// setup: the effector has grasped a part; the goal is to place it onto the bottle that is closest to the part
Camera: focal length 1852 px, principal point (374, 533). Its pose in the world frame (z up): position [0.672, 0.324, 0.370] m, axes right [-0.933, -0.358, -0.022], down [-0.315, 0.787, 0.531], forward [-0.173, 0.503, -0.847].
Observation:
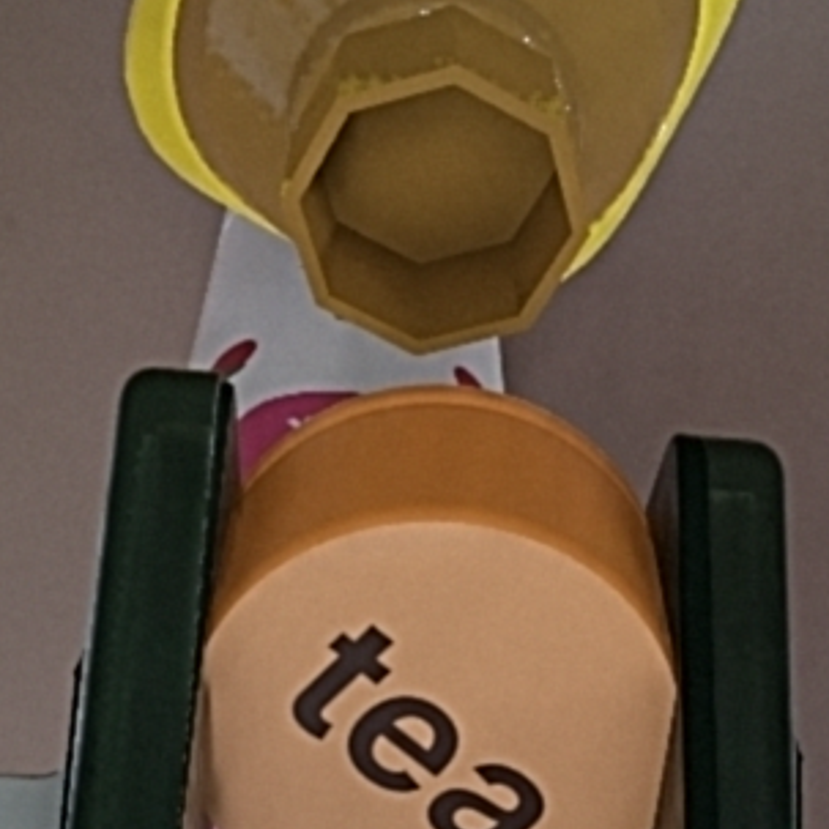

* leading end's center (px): (434, 582)
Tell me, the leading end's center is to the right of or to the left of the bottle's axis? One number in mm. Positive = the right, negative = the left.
-0.4
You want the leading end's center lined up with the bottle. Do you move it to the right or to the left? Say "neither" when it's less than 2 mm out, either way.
neither
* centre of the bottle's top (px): (435, 217)
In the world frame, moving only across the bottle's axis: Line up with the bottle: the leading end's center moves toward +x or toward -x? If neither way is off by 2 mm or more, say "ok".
+x
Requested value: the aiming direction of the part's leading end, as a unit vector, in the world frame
[-0.05, 0.08, -1.00]
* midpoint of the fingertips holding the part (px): (442, 491)
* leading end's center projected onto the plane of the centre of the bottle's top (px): (432, 357)
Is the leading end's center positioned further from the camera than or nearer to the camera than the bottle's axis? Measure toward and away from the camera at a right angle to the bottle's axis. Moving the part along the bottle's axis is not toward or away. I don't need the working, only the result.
further
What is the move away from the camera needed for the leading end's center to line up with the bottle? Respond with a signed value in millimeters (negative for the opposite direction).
-13.0
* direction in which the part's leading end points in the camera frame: [0.04, -0.45, 0.89]
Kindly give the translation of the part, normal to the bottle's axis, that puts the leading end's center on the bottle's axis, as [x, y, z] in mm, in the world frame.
[4.6, -12.1, 0.0]
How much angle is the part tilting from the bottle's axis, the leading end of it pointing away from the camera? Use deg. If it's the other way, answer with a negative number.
5
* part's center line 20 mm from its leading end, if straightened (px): (436, 762)
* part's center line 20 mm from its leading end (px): (432, 737)
